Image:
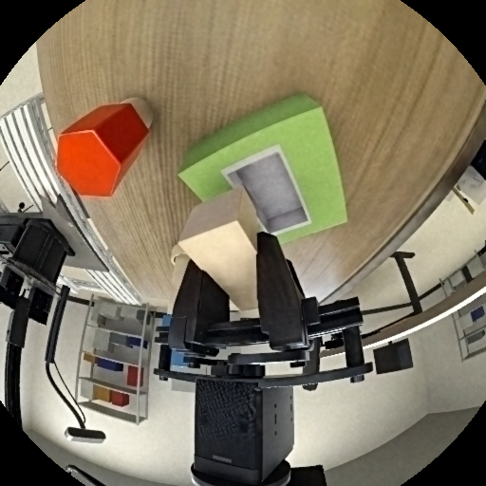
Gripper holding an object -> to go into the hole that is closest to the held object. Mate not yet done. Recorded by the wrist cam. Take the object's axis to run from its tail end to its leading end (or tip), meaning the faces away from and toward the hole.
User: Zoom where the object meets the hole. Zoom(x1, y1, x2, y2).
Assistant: zoom(120, 100, 390, 370)
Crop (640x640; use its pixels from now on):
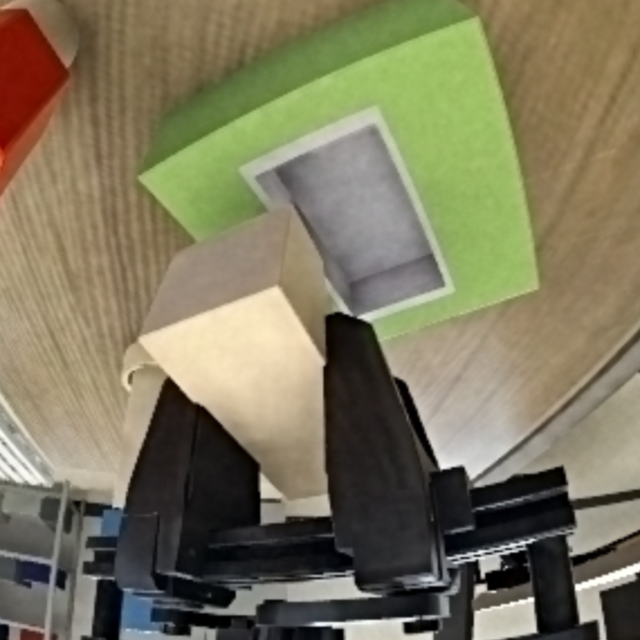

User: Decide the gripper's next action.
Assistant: Tilt the object's tail end 4.3 degrees to the right and 11.7 degrees further from the camera, pivoting on its leading end. Shift the object 0.0213 m to the right and 0.0036 m further from the camera. Then slide it straight in.

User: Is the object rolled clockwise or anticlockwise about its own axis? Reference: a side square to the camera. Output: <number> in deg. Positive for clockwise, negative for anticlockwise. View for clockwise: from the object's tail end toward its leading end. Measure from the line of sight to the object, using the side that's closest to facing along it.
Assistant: -31.1
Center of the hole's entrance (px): (363, 236)
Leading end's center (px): (294, 329)
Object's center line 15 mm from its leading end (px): (289, 374)
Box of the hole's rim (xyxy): [253, 122, 446, 317]
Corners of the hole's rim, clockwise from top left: (253, 177), (375, 122), (446, 286), (354, 317)
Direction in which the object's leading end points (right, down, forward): [0.08, -0.67, 0.73]
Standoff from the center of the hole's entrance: 0.0352 m
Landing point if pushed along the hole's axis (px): (291, 235)
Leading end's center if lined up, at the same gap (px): (380, 329)
